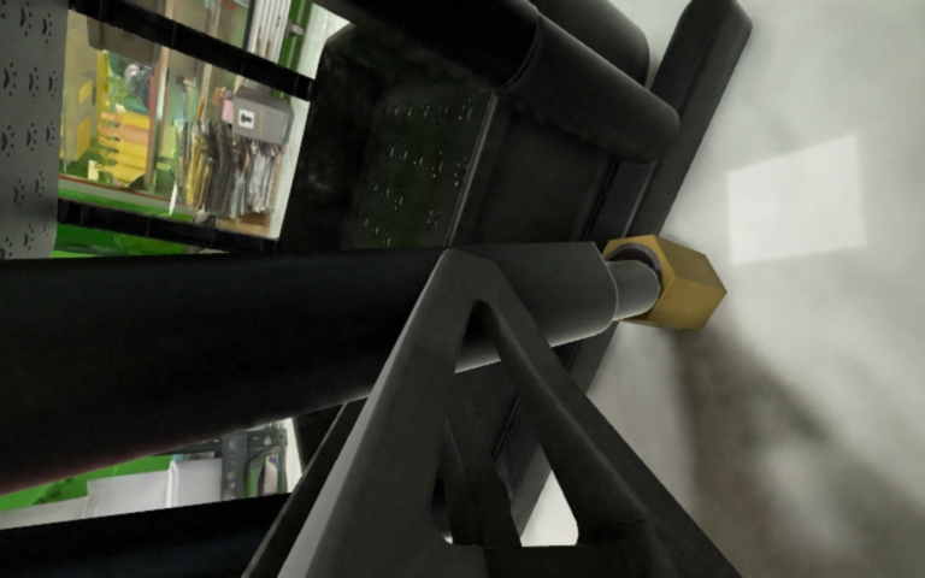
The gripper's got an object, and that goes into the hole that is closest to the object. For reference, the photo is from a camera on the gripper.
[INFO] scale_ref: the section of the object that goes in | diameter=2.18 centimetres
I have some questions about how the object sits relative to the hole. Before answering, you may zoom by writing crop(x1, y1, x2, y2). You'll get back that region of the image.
crop(510, 220, 740, 450)
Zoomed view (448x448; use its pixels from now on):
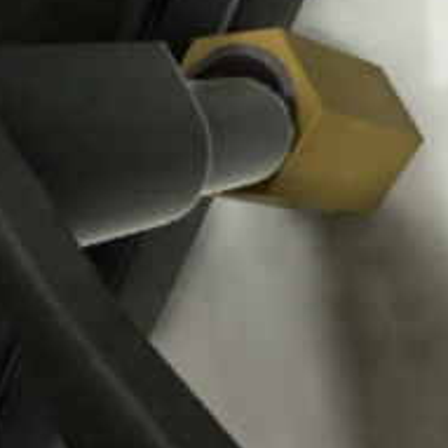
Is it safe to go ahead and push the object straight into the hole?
No. Swing the object's rear end 12 deg up in the image and 7 deg away from the camera, pivoting on its leading end. Move the object 3.0 mm up in the image and 10.3 mm away from the camera. Then guide it straight in.
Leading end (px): (241, 130)
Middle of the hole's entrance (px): (228, 112)
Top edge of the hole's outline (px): (246, 54)
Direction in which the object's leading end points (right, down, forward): [0.79, -0.09, 0.60]
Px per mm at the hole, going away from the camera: 4.0
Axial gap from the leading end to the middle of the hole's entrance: 8.8 mm
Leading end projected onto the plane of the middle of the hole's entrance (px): (265, 136)
